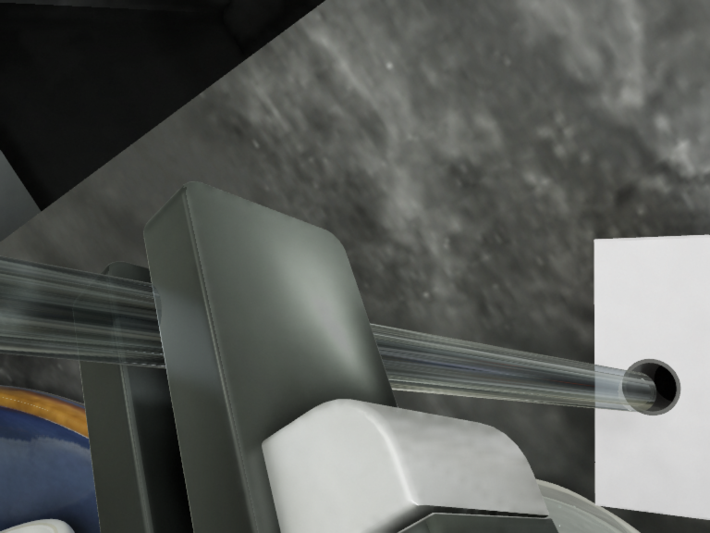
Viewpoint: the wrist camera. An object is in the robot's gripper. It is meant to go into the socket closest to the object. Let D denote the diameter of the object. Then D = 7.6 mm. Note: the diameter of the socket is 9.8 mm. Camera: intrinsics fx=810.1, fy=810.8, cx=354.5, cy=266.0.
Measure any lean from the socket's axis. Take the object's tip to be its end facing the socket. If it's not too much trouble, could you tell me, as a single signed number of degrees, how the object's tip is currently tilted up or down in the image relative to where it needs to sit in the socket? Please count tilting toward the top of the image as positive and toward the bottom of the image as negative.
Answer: -6.0°
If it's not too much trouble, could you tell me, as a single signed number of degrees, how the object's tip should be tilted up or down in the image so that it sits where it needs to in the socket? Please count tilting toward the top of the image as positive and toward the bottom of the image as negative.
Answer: +6.0°
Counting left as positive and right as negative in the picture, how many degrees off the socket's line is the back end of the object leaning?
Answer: 10.1°
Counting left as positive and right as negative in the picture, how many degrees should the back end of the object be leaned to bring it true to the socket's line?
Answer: -10.1°
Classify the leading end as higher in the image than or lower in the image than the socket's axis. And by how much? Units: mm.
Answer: 0.3 mm lower
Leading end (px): (637, 392)
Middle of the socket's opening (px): (650, 387)
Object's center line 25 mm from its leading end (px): (577, 384)
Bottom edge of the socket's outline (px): (651, 411)
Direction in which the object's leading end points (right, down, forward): [0.66, 0.17, 0.73]
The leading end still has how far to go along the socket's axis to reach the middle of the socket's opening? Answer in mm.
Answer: Can't tell exactly when looking along the axis: about 8 to 26 mm. A side view would help.
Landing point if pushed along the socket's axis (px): (650, 388)
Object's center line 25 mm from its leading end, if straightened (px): (603, 400)
